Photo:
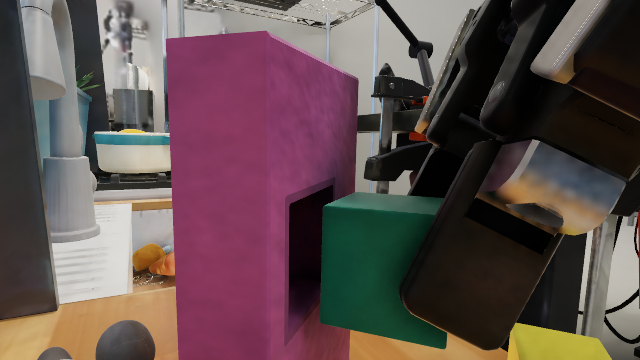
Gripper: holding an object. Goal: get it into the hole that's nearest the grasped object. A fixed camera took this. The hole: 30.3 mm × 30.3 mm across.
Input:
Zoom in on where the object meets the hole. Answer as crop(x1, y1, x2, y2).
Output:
crop(170, 60, 470, 360)
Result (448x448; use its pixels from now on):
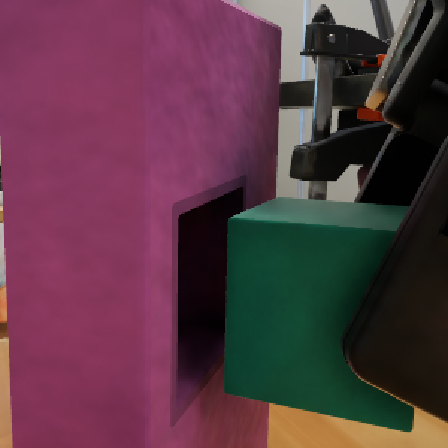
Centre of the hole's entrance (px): (214, 283)
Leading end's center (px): (252, 283)
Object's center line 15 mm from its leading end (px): (334, 294)
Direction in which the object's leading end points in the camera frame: [-0.93, -0.06, 0.35]
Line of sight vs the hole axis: 70.2°
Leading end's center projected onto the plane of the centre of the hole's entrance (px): (228, 280)
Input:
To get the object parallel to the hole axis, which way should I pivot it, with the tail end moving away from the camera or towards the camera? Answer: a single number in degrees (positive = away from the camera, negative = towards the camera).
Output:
0.9
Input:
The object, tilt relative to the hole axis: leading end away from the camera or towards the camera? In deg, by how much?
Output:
Away, 0.9°
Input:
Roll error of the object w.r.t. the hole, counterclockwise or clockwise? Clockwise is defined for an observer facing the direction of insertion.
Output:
Clockwise
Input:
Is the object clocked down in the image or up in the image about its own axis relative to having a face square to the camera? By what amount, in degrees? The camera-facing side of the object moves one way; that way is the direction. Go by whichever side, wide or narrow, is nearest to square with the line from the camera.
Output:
Down, 17.2°
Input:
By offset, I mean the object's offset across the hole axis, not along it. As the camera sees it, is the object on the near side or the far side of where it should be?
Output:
the far side
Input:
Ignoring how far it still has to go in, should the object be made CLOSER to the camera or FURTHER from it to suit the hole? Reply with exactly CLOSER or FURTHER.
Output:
CLOSER
